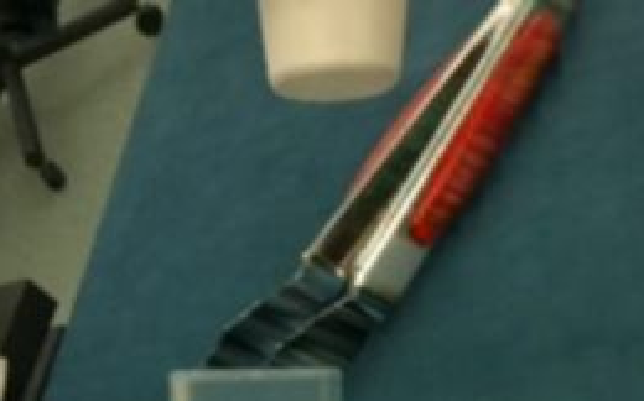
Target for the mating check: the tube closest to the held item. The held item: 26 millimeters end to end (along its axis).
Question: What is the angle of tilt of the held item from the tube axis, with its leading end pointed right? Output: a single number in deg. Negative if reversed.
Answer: 1
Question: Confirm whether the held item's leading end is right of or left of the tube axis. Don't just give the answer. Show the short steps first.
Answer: Leading end at (334, 87), tube at (255, 369)
Gap along the axis ≈ 32.3 mm
Pushed straight in, it lands at (336, 368)
Its miss has a component of 80.7 px right
Scale that way ≈ 8.17 px/mm
Offset = 80.7 / 8.17 = 9.9 mm
Final answer: Right
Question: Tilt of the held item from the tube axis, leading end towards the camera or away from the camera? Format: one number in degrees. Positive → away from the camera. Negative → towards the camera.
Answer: 0
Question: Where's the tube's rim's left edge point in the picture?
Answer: (178, 370)
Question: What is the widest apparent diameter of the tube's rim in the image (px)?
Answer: 152 px
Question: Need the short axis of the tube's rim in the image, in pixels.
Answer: 0 px
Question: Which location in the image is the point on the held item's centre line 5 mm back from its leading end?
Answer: (333, 41)
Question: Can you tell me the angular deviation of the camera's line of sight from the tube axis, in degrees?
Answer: 90°
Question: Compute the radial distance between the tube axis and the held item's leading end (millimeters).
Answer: 9.9 mm
